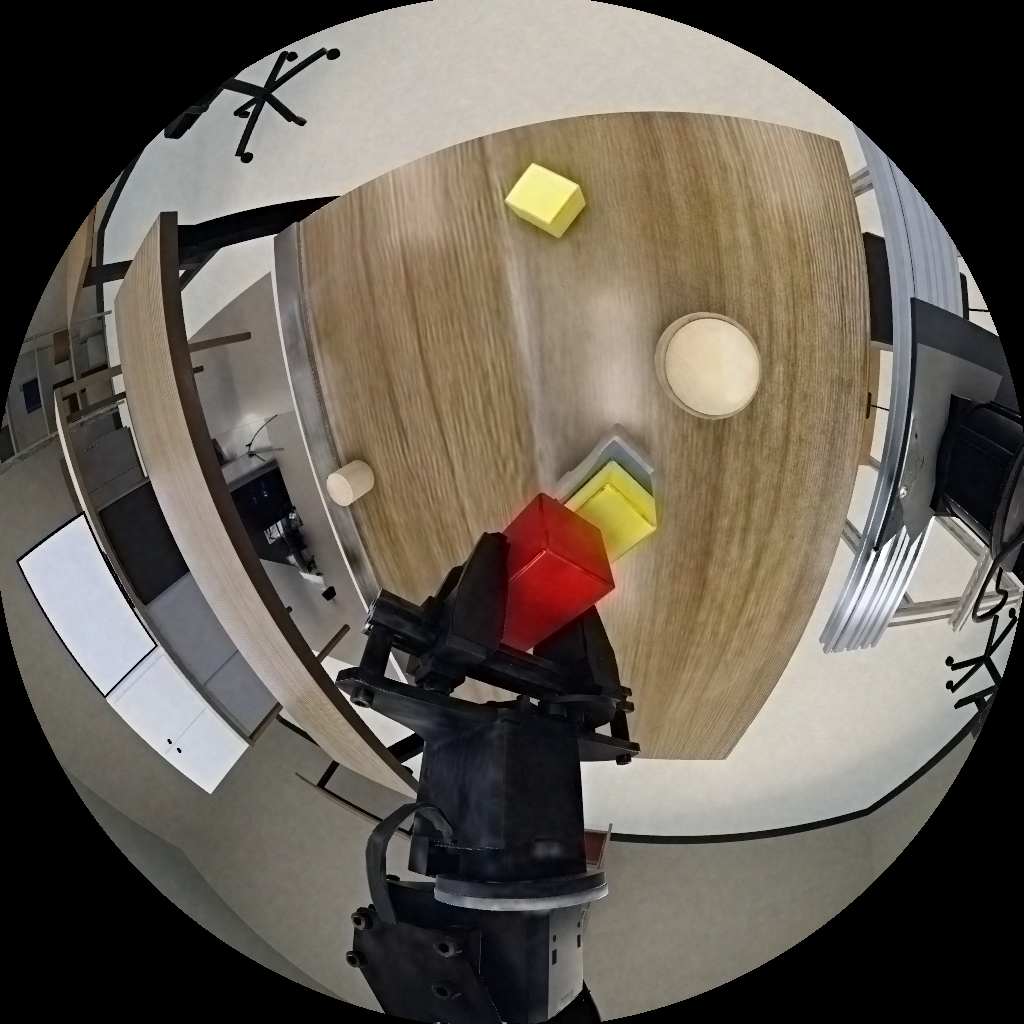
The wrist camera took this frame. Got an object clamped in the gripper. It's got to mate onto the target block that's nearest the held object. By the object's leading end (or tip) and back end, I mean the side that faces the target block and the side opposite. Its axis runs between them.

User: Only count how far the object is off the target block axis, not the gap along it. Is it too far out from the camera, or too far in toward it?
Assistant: Too far out from the camera, 5.1 mm.
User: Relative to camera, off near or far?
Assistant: Far
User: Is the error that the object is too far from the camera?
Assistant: Yes
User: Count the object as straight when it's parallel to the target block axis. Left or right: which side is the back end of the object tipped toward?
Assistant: Right
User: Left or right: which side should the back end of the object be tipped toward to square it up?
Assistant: Left
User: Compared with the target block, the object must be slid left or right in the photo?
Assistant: Right
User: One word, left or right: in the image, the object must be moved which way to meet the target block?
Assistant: right
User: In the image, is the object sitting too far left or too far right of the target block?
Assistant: Left
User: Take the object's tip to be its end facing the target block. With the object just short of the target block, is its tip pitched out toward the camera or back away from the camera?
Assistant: Out toward the camera
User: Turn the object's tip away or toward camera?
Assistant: away
